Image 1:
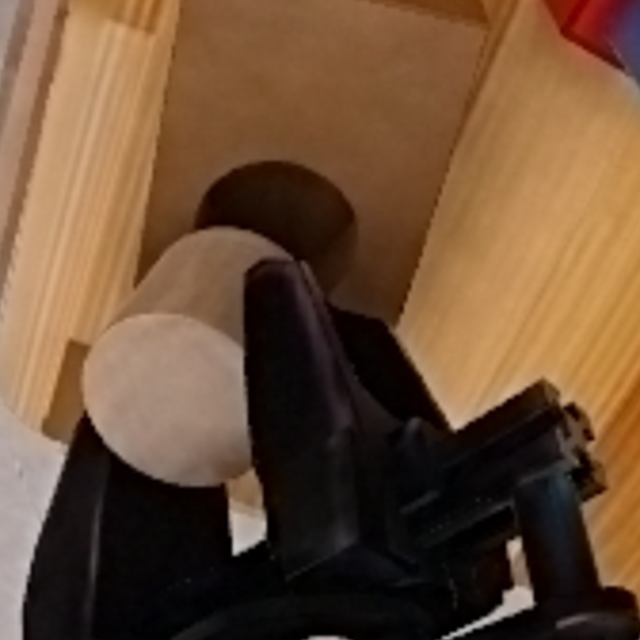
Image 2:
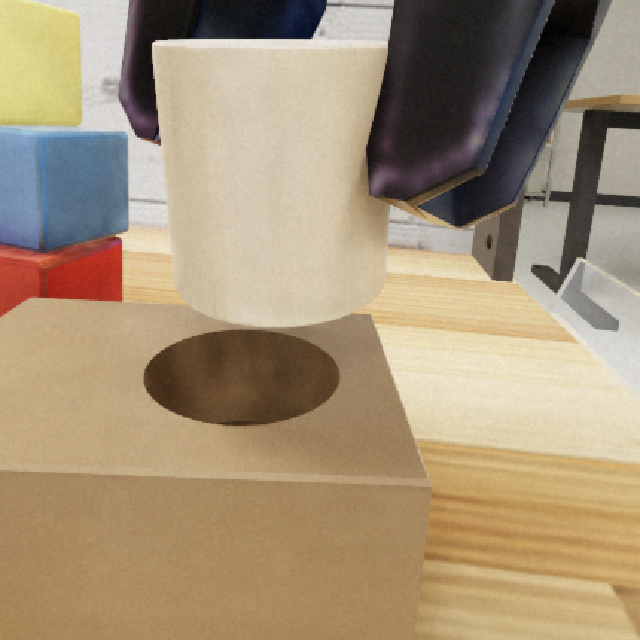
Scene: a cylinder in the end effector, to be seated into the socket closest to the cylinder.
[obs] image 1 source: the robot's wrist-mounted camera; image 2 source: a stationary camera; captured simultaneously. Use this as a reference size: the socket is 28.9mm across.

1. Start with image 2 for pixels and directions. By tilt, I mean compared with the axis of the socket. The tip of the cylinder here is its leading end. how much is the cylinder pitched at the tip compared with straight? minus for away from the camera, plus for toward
-9°
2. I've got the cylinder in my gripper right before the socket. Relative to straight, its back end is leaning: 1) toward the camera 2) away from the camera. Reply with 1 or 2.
1
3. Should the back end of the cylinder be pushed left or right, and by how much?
Right, 4°
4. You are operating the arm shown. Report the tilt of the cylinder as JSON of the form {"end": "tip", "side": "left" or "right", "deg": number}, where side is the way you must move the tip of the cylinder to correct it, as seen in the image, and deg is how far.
{"end": "tip", "side": "left", "deg": 4}
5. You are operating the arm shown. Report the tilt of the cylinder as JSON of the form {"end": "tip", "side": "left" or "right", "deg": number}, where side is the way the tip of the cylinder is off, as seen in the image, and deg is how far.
{"end": "tip", "side": "right", "deg": 4}
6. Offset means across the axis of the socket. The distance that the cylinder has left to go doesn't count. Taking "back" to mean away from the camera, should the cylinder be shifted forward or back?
back
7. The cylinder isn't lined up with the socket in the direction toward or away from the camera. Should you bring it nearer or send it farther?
Farther
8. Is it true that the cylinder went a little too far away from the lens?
No
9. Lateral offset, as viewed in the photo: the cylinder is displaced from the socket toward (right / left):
Right
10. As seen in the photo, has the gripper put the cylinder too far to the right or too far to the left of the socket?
It has put it too far to the right.
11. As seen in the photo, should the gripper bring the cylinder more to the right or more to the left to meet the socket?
It should bring it more to the left.
